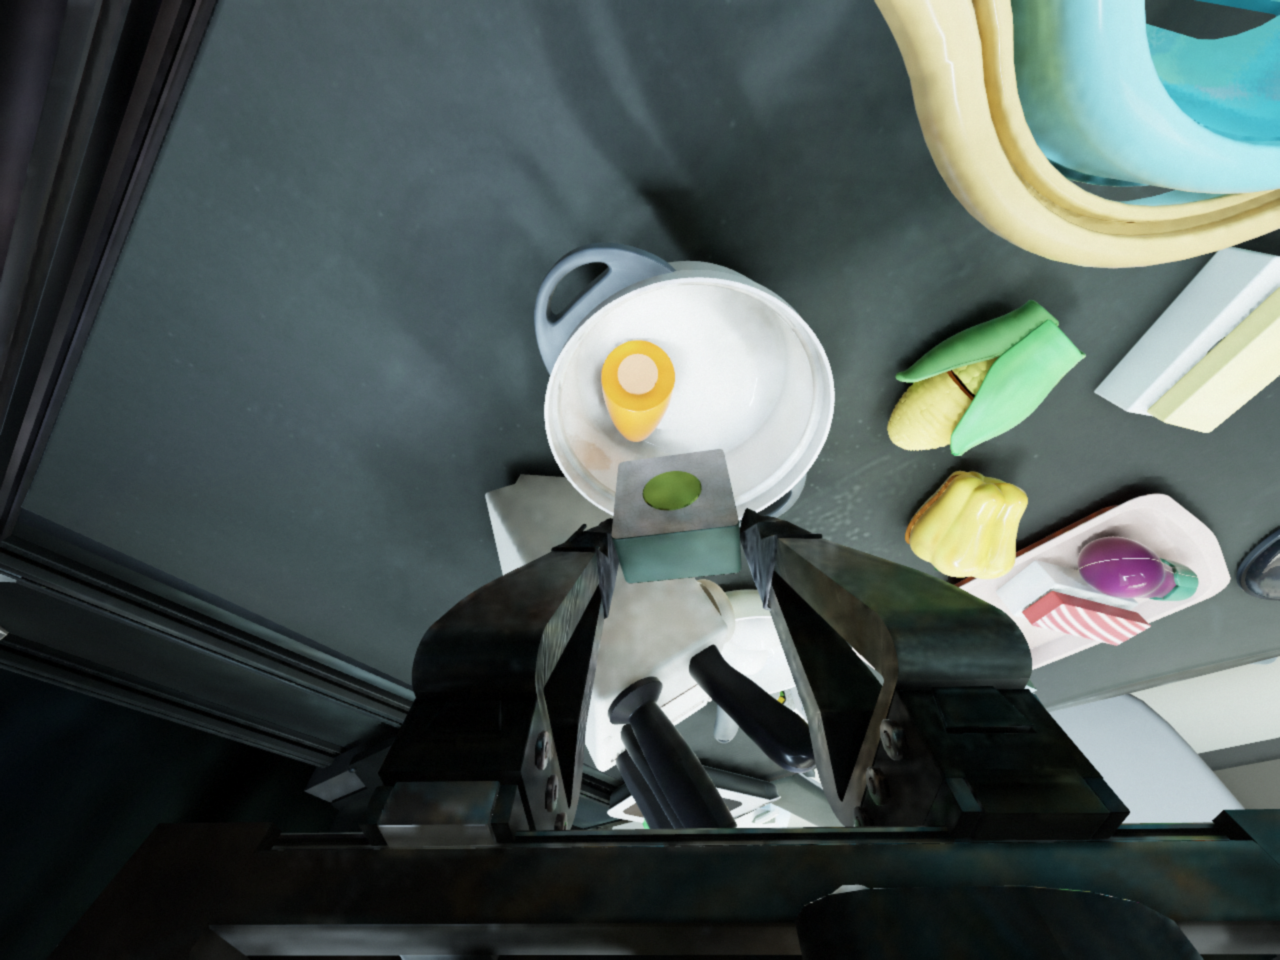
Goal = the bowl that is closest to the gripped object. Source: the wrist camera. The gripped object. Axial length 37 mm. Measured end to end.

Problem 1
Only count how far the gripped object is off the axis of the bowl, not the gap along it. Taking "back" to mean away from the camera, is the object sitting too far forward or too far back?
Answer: too far back

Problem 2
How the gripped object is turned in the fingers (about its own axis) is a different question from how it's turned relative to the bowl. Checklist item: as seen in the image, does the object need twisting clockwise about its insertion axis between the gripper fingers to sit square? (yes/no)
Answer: Yes

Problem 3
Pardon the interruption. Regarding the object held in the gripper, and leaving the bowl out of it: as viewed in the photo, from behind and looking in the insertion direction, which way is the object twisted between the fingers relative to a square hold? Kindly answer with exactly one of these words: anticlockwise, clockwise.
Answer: anticlockwise

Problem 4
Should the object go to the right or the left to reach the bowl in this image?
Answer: The right
